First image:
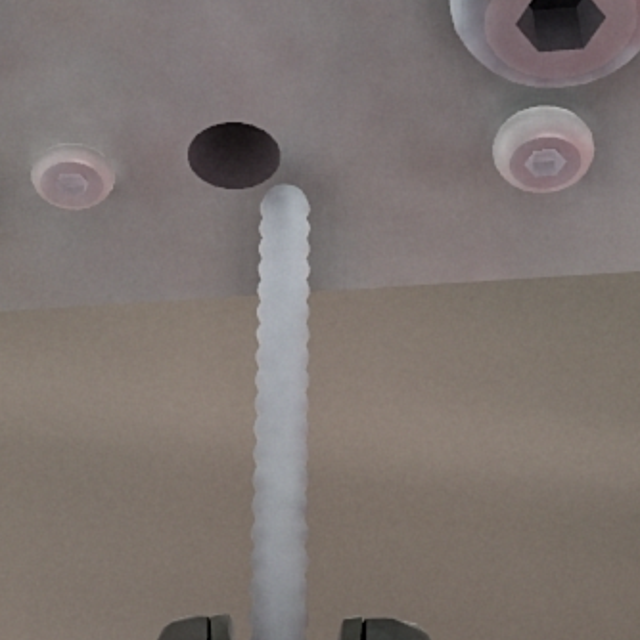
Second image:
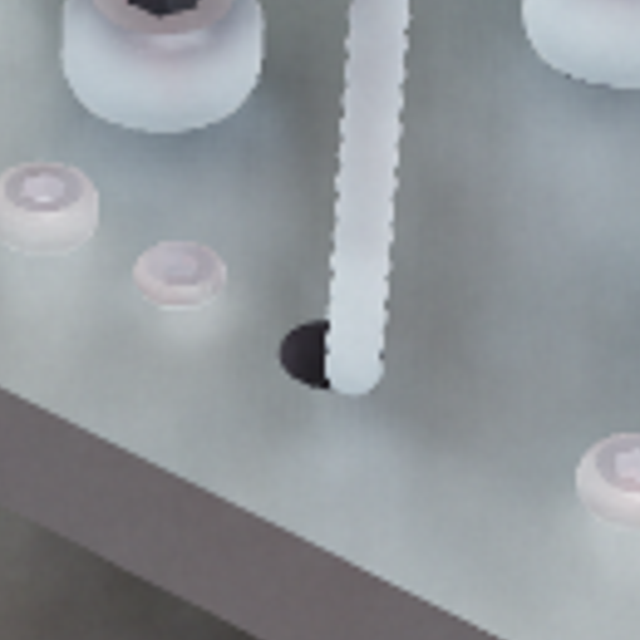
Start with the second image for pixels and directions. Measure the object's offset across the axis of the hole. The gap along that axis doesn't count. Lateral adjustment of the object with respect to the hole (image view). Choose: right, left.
Left

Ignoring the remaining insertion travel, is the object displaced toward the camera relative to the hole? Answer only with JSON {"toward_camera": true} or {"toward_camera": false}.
{"toward_camera": true}

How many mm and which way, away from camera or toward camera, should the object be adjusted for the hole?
3.9 mm away from the camera.

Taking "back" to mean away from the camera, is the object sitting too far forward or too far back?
too far forward
